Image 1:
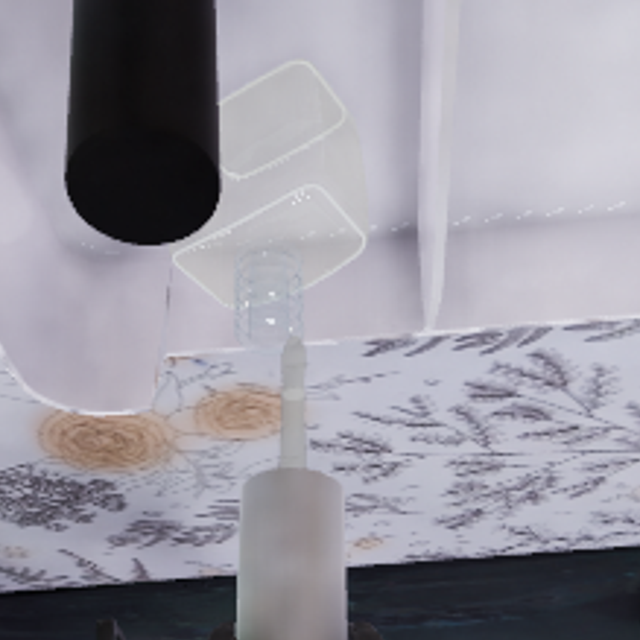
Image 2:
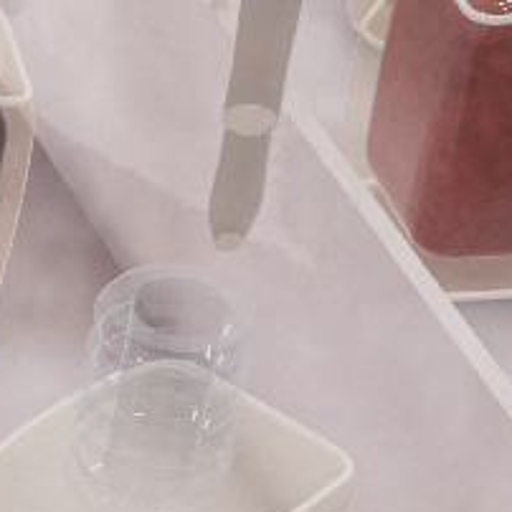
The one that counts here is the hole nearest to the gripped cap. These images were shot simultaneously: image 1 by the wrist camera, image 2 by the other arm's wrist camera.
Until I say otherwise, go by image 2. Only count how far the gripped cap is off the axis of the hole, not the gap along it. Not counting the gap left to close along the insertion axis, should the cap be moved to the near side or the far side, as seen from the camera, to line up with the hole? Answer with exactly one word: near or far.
near
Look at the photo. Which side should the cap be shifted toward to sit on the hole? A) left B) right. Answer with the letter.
A
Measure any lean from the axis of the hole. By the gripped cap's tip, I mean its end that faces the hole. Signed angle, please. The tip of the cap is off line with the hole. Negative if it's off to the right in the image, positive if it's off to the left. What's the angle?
-2°
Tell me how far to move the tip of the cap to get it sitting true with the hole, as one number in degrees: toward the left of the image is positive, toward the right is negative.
2°
